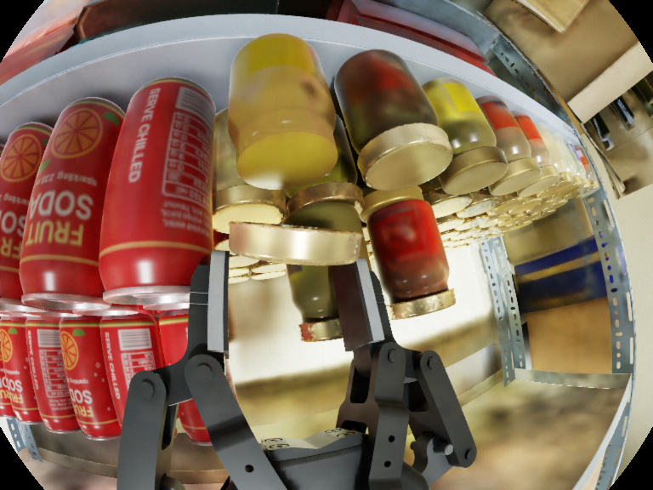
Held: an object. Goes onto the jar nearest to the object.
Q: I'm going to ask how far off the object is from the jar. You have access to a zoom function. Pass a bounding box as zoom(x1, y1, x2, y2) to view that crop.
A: zoom(200, 60, 450, 310)
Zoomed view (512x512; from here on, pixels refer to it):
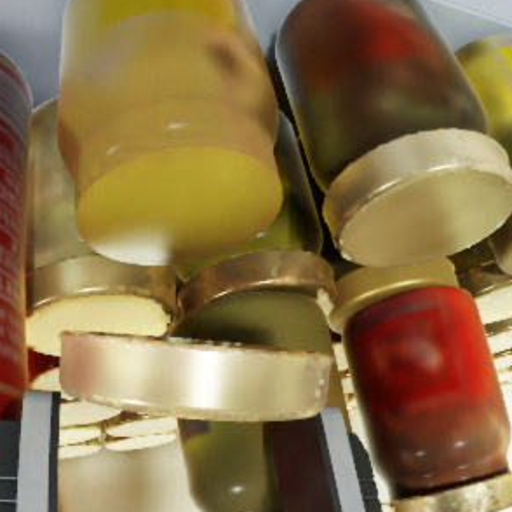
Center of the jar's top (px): (180, 215)
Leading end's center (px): (196, 341)
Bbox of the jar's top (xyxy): [74, 147, 282, 265]
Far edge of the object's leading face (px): (206, 340)
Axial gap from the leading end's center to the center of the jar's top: 28.0 mm
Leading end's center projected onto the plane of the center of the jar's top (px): (177, 215)
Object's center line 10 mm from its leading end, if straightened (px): (205, 393)

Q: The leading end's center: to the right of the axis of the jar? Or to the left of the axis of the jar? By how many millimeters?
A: Left, 0.6 mm

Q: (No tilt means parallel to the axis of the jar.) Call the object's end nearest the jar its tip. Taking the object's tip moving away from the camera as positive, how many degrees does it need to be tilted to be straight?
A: 20°

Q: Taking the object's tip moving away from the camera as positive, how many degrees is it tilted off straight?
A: -20°

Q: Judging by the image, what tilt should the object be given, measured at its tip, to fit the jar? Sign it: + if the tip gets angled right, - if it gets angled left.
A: -14°

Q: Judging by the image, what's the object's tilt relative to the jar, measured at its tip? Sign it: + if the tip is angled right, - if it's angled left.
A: 14°
